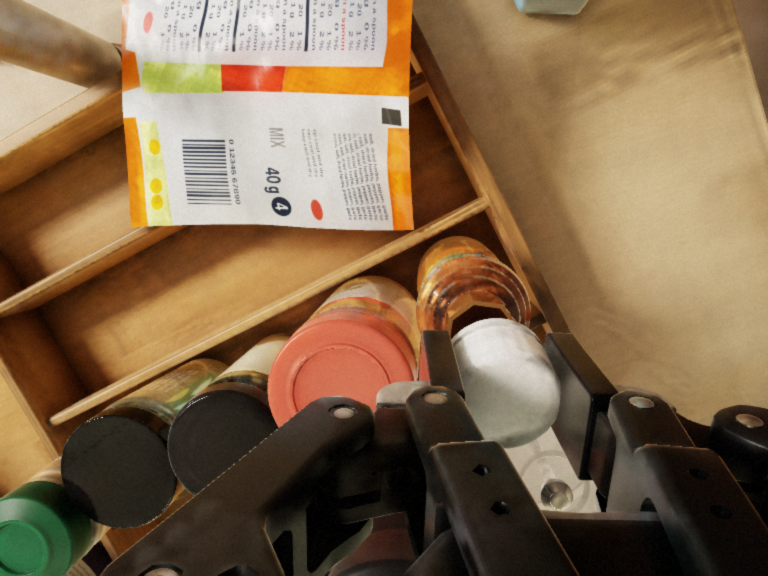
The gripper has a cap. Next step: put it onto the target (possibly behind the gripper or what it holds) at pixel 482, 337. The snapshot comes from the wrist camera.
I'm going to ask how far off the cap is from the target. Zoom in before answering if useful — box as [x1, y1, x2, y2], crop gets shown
[370, 280, 560, 470]
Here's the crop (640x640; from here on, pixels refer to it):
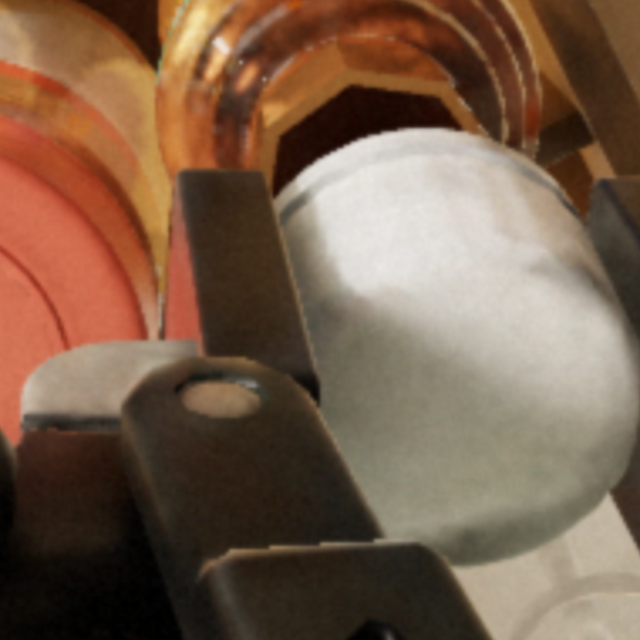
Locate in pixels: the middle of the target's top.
[378, 193]
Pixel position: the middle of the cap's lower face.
[415, 295]
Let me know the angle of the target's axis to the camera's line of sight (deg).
14
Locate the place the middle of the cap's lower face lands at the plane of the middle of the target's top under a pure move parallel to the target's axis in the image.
[390, 228]
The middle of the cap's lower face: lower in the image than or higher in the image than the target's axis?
Lower
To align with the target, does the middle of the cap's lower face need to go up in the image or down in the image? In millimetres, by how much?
3.3 mm up
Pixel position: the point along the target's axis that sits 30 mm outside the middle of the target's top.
[409, 278]
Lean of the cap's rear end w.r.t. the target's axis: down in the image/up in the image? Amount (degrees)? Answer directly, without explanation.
9 degrees down
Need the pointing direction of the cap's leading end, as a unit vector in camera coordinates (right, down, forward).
[0.00, -0.31, 0.95]
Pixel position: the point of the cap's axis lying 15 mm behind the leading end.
[449, 379]
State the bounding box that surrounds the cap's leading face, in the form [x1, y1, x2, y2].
[237, 127, 594, 453]
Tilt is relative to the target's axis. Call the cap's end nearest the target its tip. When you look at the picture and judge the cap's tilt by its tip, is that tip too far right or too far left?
The tip is too far left.
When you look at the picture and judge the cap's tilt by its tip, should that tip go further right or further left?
The tip should go further right.
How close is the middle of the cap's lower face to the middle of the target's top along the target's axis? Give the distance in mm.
Can't tell exactly from nearly end-on: about 14 to 34 mm. A side view would help.
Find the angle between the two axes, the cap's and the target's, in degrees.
10
